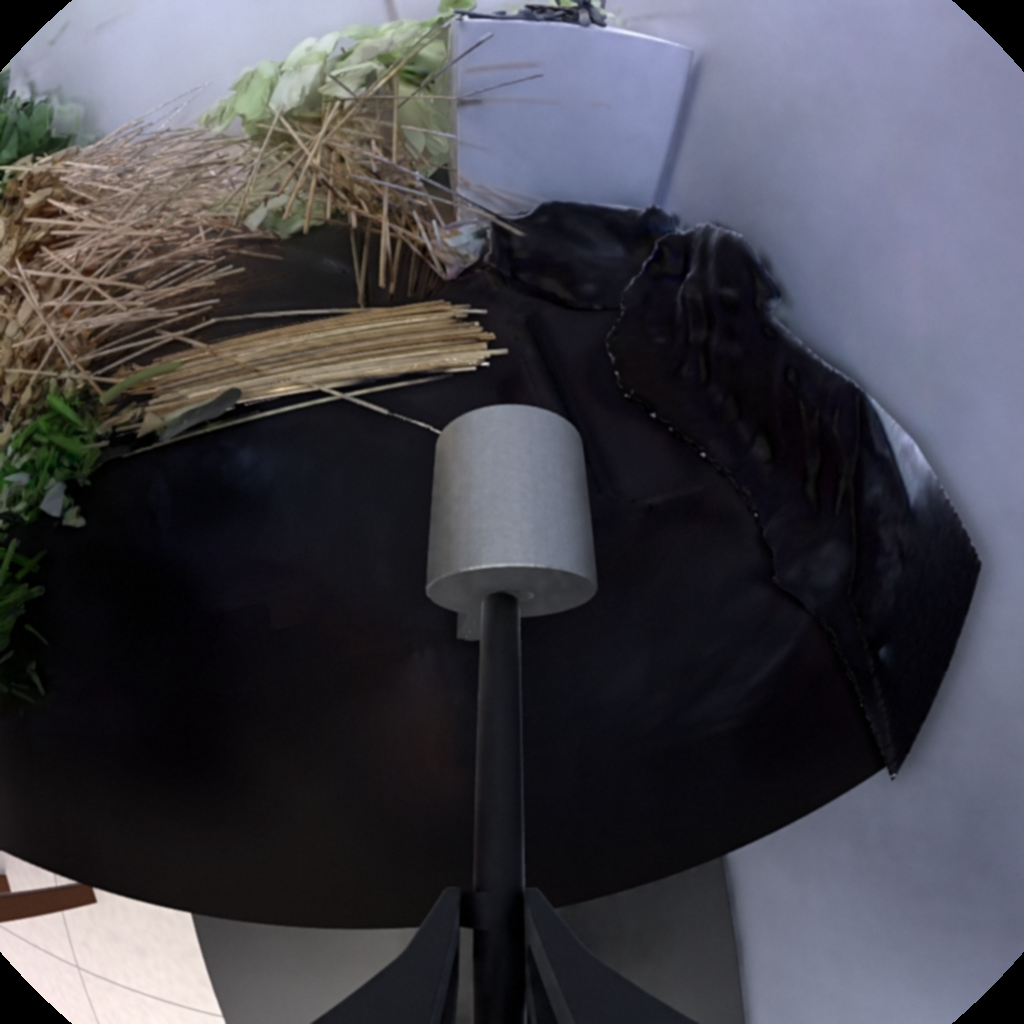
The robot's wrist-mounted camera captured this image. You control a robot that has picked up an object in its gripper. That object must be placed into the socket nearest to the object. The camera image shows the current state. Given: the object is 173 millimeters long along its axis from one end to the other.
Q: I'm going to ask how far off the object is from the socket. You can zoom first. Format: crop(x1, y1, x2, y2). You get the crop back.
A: crop(380, 520, 580, 720)
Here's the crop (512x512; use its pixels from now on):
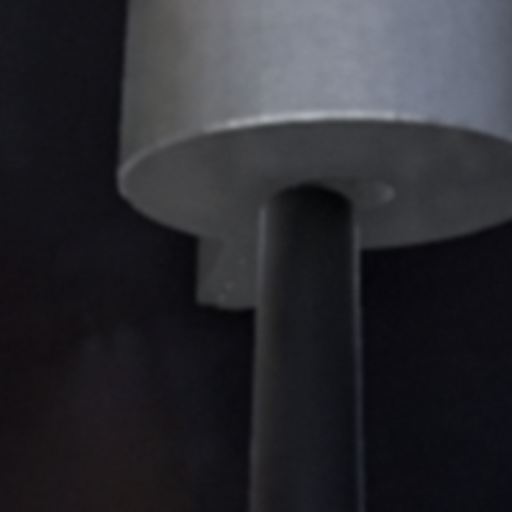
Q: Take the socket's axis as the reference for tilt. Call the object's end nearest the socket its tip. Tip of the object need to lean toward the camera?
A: Yes
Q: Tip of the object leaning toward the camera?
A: No
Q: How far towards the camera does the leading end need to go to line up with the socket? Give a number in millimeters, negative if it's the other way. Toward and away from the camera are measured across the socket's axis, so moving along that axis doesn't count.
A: 0
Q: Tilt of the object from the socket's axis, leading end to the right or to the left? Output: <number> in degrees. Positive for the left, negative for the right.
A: -1
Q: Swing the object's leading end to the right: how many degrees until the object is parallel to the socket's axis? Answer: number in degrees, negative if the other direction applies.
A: -1
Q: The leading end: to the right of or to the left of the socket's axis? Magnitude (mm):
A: Left, 4 mm
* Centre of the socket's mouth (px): (337, 194)
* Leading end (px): (309, 213)
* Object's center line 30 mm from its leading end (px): (306, 422)
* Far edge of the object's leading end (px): (309, 240)
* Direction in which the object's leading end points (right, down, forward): [0.00, -0.68, 0.73]
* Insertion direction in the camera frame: [-0.02, -0.88, 0.47]
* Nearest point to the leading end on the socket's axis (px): (338, 212)
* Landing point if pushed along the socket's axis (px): (308, 195)
